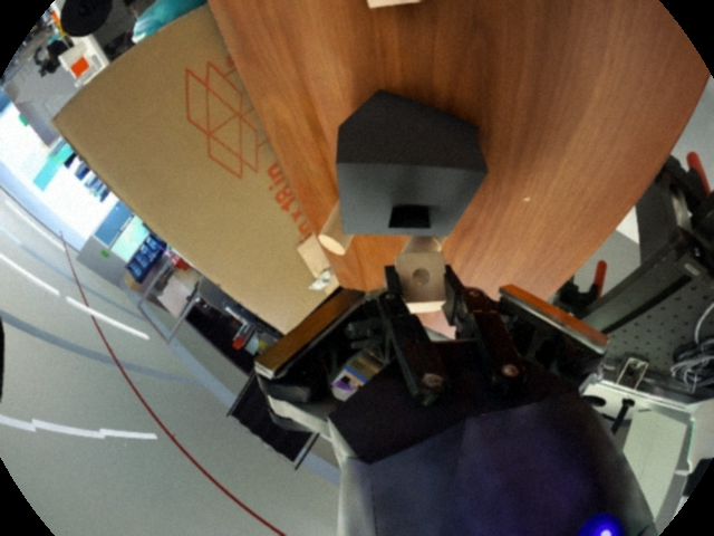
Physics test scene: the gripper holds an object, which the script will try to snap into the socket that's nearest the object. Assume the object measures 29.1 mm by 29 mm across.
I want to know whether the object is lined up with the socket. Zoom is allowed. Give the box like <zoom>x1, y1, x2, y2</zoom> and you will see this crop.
<zoom>320, 140, 500, 320</zoom>
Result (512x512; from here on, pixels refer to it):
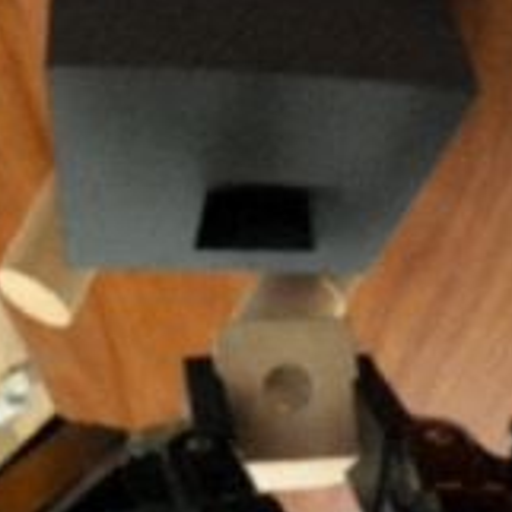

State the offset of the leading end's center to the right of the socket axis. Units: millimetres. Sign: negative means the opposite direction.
0.3

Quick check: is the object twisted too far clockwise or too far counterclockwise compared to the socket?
counterclockwise

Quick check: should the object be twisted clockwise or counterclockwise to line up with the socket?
clockwise

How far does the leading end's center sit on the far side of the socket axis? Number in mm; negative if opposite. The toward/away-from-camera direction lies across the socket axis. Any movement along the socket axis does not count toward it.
0.5

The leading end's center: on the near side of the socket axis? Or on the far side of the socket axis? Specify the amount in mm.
Far side, 0.5 mm

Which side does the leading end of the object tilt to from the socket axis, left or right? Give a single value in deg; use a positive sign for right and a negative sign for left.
0

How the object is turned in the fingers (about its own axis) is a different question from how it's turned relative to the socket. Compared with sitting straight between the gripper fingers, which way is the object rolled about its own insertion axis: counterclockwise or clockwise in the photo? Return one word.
counterclockwise

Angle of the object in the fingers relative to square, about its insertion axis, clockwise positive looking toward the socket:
-5°

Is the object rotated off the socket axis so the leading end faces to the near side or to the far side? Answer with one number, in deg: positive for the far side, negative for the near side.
0

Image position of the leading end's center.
(277, 343)

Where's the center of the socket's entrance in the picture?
(265, 220)

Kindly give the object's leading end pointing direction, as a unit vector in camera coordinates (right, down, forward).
[0.00, -0.94, 0.35]

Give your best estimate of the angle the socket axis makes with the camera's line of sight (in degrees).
60 deg

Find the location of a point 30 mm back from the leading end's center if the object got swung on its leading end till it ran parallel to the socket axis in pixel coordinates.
(285, 475)

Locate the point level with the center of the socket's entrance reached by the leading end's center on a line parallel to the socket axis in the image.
(266, 221)
